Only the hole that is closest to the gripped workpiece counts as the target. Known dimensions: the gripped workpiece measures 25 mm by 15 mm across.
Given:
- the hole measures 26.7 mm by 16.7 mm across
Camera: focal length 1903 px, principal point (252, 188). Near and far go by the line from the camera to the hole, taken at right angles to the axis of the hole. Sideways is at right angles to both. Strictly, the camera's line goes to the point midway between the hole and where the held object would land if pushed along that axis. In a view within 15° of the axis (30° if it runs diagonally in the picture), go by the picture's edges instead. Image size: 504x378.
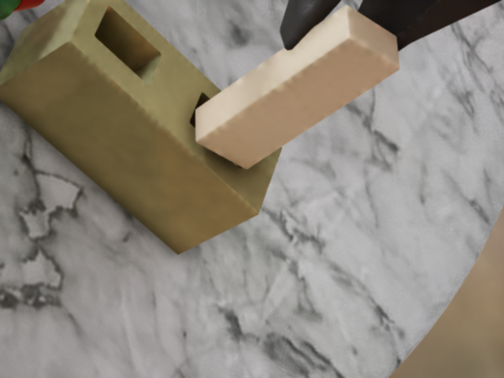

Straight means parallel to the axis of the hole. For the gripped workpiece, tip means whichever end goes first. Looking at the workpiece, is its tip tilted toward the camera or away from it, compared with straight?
toward
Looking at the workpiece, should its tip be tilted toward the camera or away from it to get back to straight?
away
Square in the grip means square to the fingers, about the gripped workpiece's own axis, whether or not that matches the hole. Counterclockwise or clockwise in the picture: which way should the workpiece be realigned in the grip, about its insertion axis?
clockwise
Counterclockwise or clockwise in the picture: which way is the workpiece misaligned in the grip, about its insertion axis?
counterclockwise
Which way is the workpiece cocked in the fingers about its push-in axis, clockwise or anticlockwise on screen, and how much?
anticlockwise, 5.3°
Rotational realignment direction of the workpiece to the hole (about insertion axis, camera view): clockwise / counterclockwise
clockwise
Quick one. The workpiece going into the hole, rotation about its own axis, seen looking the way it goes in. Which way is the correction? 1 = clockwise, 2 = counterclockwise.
1
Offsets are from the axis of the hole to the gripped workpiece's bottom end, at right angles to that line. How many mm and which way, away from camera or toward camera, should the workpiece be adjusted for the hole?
6 mm away from the camera.
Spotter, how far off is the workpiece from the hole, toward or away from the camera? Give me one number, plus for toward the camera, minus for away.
+6 mm
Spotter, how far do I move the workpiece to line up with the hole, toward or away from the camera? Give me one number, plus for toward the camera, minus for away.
-6 mm
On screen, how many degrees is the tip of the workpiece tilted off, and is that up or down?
4.3°, down
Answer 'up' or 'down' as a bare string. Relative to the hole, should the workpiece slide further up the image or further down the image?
up
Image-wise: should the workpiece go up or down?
Up
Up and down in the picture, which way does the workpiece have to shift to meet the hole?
Up
